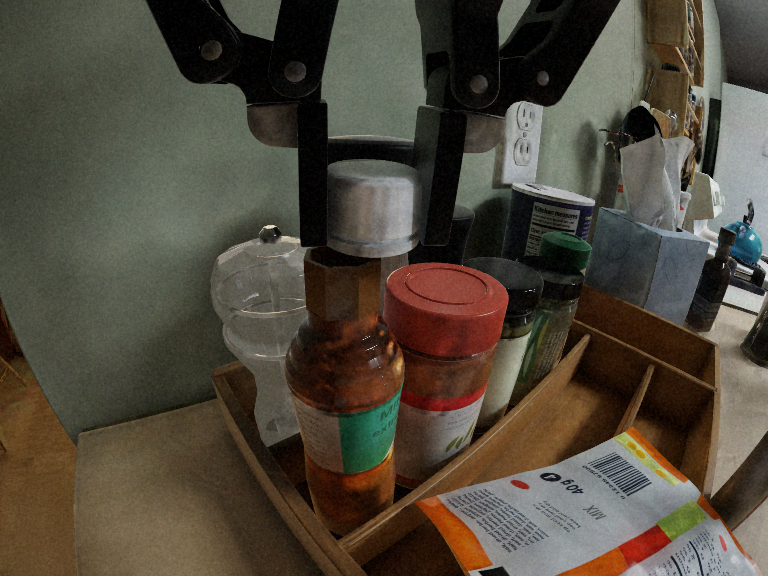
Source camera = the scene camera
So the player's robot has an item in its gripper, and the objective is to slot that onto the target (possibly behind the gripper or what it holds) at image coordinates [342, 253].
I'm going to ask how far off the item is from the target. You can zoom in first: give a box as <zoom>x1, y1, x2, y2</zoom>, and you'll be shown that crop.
<zoom>250, 140, 500, 390</zoom>
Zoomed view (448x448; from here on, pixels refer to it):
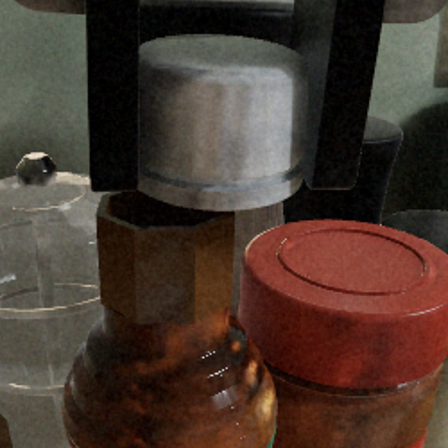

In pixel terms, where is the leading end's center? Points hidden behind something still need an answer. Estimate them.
(214,169)

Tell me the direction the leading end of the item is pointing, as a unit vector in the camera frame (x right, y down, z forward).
[-0.08, 0.84, 0.54]

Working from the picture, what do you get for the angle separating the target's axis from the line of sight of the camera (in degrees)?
70°

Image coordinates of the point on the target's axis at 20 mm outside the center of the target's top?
(166,86)

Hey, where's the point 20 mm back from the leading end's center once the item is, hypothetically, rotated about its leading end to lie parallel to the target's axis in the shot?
(218,49)

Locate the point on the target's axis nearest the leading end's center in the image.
(165,170)

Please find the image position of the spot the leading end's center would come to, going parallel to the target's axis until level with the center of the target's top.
(212,203)

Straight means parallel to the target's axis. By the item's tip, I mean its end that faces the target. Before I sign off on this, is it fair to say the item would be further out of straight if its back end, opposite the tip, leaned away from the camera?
No

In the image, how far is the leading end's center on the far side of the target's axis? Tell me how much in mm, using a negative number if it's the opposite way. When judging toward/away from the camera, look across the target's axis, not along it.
0.5
